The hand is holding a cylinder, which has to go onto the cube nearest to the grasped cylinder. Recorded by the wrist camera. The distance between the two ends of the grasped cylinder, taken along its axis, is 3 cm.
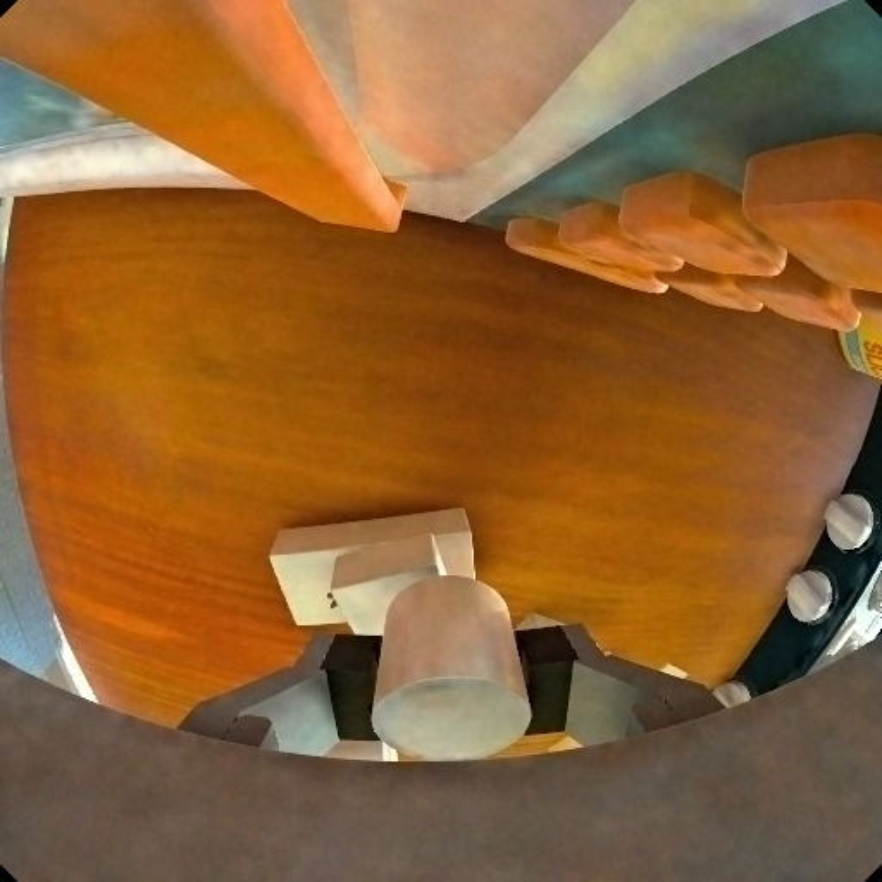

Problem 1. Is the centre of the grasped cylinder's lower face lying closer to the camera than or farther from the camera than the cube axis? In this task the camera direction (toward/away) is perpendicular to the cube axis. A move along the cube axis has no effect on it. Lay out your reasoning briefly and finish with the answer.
Leading end at (447, 623), cube at (399, 616)
Gap along the axis ≈ 14.4 mm
Pushed straight on, it lands at (441, 584)
Its miss has a component of 27.8 px closer to the camera
Scale that way ≈ 2.67 px/mm
Offset = 27.8 / 2.67 = 10.4 mm
Answer: closer
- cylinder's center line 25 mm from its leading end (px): (450, 706)
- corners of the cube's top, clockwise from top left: (327, 590), (437, 562), (464, 636), (368, 658)
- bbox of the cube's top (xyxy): [327, 562, 464, 658]
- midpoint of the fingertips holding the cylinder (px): (448, 657)
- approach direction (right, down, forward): [-0.10, -0.36, 0.93]
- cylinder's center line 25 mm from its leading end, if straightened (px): (462, 711)
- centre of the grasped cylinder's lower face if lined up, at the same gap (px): (401, 655)
